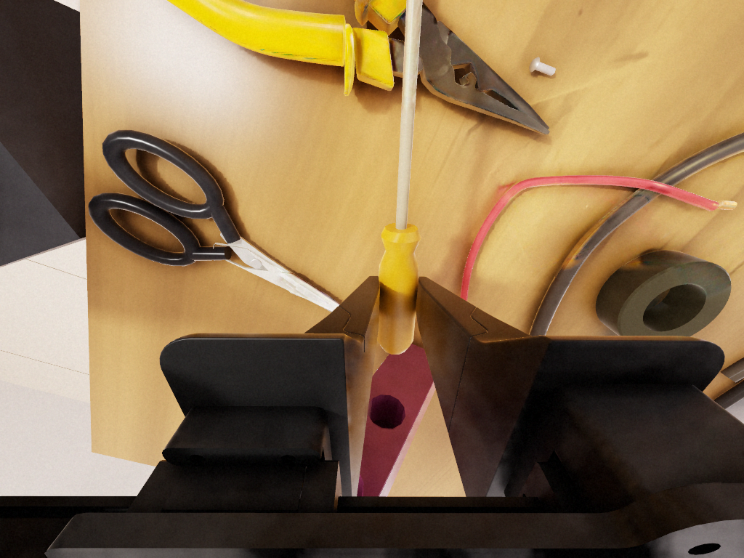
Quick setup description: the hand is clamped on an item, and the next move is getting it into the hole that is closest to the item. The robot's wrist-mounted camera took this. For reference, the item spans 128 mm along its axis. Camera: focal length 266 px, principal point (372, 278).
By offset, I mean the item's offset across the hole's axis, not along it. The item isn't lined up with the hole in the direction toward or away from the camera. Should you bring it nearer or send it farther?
Nearer
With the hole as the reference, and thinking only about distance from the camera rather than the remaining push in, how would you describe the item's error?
Further from the camera than the target
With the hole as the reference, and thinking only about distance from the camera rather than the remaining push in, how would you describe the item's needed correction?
Closer to the camera
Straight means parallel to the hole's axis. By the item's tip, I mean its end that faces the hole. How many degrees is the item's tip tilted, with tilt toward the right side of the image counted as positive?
4°
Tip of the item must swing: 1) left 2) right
1
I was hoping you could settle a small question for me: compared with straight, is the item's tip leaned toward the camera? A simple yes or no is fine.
No
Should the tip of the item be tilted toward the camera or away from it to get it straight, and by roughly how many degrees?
Toward the camera, 4°
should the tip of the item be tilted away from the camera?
no
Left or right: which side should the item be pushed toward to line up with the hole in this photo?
right
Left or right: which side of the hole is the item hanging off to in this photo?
left
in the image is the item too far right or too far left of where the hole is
too far left
